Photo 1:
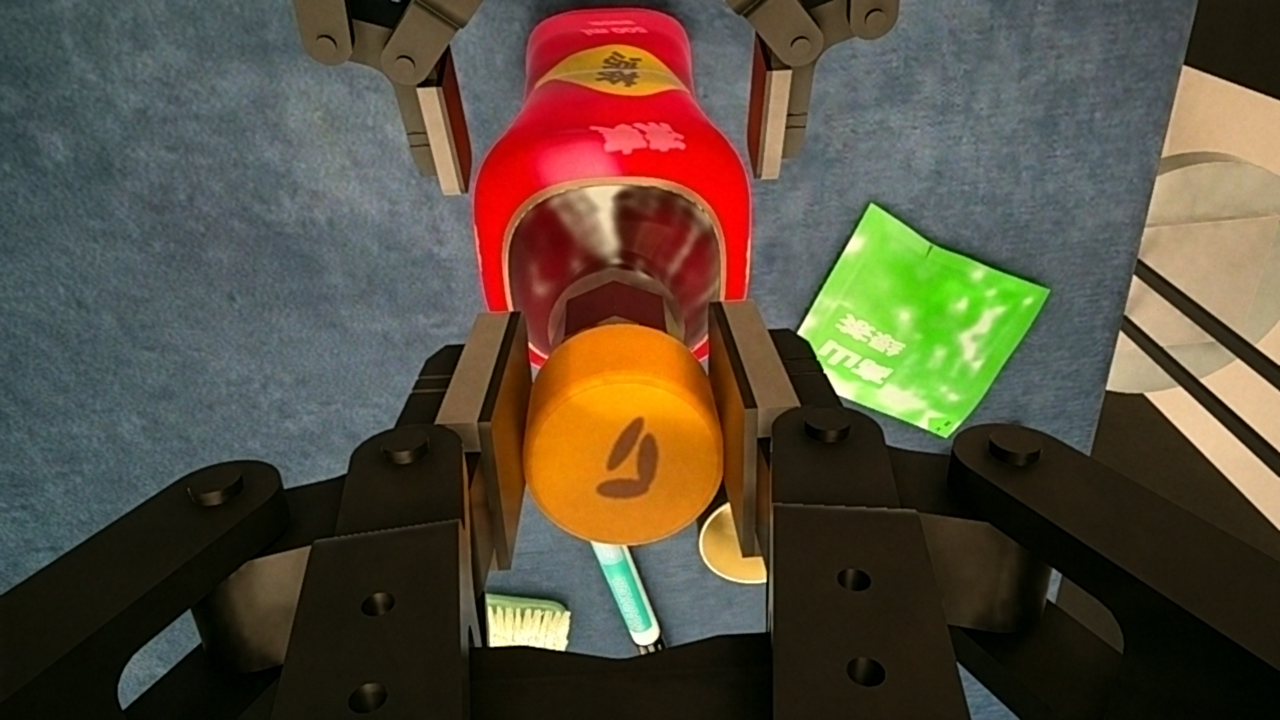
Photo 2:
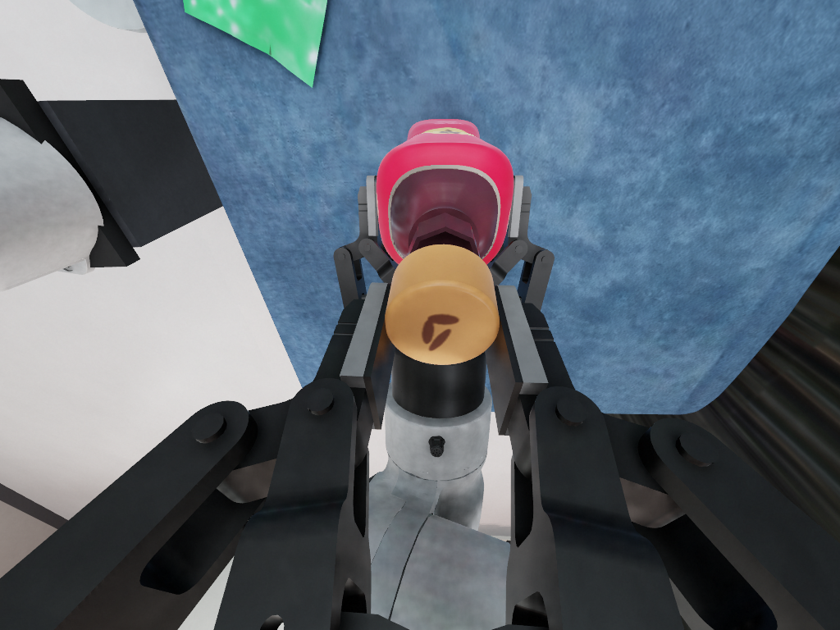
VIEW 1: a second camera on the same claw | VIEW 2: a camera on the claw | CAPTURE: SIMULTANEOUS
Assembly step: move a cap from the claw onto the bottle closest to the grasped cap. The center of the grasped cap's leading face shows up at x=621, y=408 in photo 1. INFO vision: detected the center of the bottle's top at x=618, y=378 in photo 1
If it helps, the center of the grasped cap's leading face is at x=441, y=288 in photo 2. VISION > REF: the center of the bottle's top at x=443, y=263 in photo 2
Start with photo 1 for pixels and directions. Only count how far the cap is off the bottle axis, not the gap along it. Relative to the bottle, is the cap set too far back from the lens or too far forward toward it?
Too far forward toward the lens, 2.1 mm.
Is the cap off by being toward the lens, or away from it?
Toward the lens, 2.1 mm.
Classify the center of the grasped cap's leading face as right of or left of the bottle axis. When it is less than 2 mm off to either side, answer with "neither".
neither
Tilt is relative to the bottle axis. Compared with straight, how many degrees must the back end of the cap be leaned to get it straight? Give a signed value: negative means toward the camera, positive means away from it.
+6°
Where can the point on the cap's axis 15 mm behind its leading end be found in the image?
x=624, y=456
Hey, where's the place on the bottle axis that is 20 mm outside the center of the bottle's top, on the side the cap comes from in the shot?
x=619, y=445
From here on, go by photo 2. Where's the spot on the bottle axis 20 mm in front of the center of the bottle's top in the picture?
x=444, y=296
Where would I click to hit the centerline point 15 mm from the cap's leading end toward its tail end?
x=441, y=322
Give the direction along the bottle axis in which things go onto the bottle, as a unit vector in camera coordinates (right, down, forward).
[0.06, -0.59, 0.81]
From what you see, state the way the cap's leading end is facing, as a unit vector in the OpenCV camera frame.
[0.07, -0.67, 0.74]
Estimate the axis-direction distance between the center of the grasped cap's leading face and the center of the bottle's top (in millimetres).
12.7 mm
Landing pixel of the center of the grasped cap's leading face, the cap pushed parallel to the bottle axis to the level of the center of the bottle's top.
x=441, y=269
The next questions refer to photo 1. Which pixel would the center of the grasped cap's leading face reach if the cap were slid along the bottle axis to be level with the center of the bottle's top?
x=620, y=368
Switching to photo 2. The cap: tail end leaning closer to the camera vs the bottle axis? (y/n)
no
